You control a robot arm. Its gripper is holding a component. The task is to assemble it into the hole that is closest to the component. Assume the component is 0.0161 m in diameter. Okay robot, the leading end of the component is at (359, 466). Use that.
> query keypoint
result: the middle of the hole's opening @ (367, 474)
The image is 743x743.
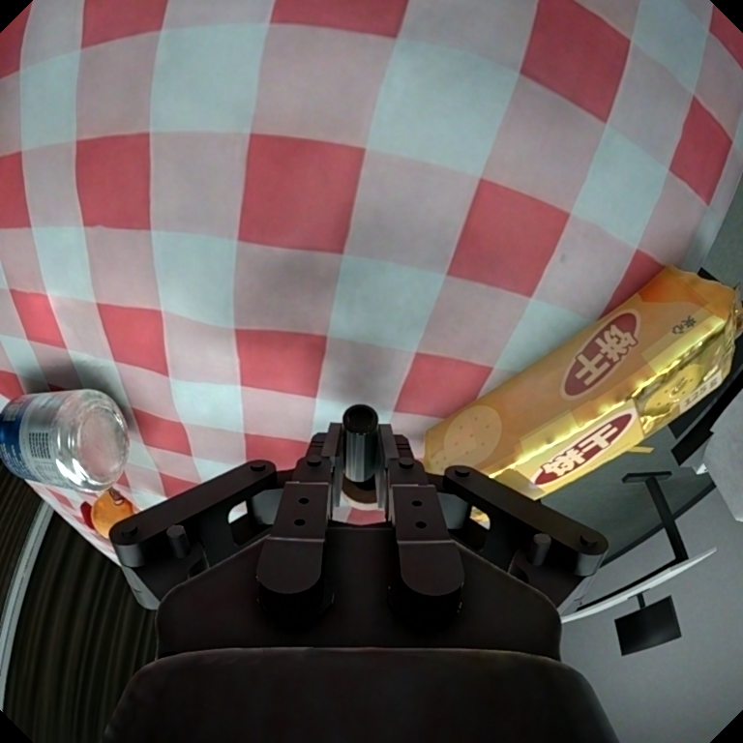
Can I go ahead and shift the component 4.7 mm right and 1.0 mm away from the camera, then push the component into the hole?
Not yet. Tilt the component's tail end 8° toward the camera, pivoting on its leading end. Then make that move, and guide it straight in.
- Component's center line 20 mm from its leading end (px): (359, 447)
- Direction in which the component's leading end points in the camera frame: [-0.04, 0.66, 0.75]
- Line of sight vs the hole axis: 16°
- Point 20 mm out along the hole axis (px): (369, 462)
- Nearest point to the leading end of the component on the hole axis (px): (368, 465)
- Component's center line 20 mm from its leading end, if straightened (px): (359, 453)
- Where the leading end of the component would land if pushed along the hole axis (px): (358, 475)
